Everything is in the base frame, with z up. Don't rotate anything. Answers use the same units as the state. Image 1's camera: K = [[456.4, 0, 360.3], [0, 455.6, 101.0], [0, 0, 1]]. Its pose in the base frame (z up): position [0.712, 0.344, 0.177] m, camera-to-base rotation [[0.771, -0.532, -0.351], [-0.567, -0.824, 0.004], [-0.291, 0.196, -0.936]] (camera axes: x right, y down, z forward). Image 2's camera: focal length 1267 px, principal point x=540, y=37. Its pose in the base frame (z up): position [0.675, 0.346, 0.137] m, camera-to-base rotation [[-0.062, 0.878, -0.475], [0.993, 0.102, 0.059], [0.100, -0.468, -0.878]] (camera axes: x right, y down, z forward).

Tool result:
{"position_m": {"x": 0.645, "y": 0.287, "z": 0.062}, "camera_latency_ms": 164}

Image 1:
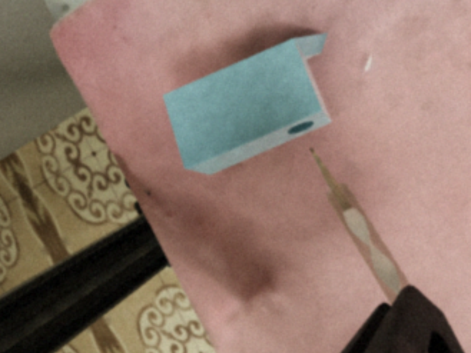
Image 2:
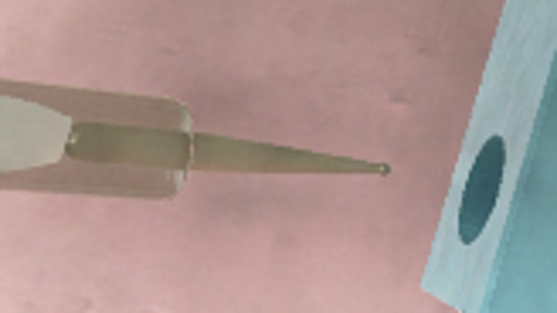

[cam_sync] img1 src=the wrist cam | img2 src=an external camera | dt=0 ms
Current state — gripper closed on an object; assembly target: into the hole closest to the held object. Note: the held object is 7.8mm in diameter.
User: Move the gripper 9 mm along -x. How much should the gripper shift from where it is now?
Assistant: {"x": -0.009, "y": 0.000, "z": 0.000}
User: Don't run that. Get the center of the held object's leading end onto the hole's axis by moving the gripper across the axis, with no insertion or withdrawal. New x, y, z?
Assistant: {"x": 0.644, "y": 0.287, "z": 0.062}
